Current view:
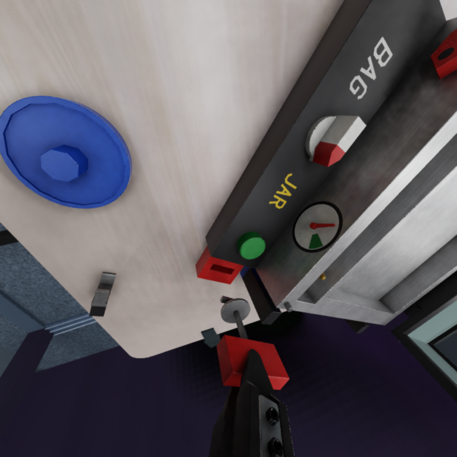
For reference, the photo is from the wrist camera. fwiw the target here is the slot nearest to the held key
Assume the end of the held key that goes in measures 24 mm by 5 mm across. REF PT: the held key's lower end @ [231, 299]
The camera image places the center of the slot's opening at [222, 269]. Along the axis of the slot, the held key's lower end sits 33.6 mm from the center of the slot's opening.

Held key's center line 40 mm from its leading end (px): [244, 339]
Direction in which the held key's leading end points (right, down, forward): [-0.22, -0.38, 0.90]
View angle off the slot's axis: 46.6°
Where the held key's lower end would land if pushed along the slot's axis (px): [223, 273]
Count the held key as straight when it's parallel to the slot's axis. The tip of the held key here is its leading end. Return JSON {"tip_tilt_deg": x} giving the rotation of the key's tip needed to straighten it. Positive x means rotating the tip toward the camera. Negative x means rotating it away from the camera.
{"tip_tilt_deg": 9.5}
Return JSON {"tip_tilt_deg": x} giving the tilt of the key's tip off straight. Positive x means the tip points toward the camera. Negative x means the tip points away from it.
{"tip_tilt_deg": -9.5}
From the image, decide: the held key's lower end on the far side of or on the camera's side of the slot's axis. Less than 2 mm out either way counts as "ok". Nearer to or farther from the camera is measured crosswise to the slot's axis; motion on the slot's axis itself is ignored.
Far side
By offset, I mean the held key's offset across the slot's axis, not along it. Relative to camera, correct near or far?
Near
